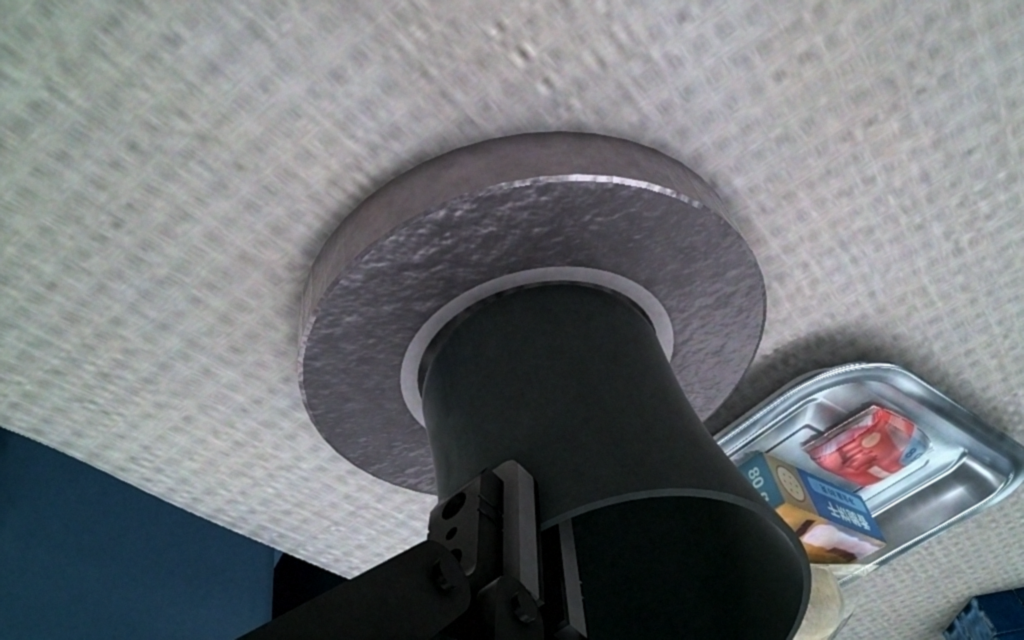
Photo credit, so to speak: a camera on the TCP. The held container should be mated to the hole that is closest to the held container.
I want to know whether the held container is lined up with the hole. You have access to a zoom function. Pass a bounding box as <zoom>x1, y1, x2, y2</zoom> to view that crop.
<zoom>290, 130, 800, 640</zoom>
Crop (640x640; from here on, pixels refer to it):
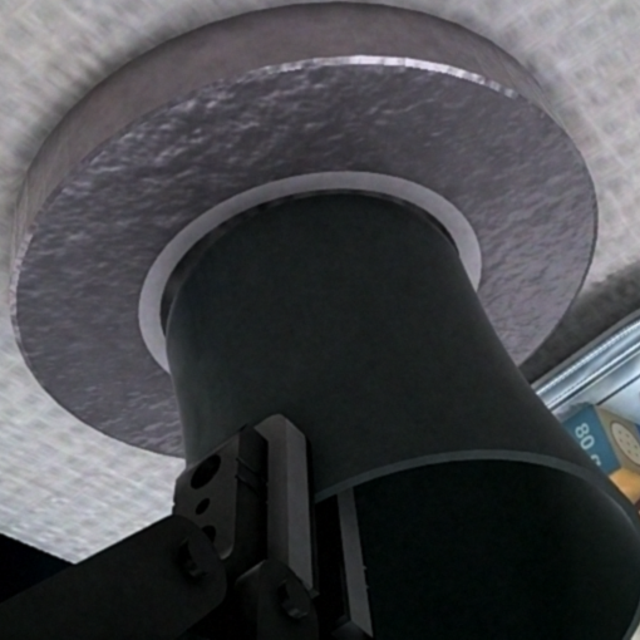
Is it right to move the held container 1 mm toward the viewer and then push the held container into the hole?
Not yet. That move goes the wrong way. Tilt the held container's rear end 4.3° to the left and 13.4° away from the viewer, pivoting on its leading end. Move the held container 1 mm away from the viewer. Then push it straight in.
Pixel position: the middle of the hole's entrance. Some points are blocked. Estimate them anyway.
[312, 301]
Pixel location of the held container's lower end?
[319, 325]
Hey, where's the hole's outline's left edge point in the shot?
[165, 338]
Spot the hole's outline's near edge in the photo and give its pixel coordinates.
[286, 195]
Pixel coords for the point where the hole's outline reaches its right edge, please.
[461, 264]
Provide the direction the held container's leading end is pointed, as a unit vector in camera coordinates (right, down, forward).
[-0.19, -0.51, 0.84]
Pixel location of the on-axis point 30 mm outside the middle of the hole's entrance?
[335, 391]
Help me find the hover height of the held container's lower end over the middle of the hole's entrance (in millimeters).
9 mm
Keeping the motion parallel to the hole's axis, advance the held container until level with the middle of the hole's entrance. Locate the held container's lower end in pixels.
[312, 298]
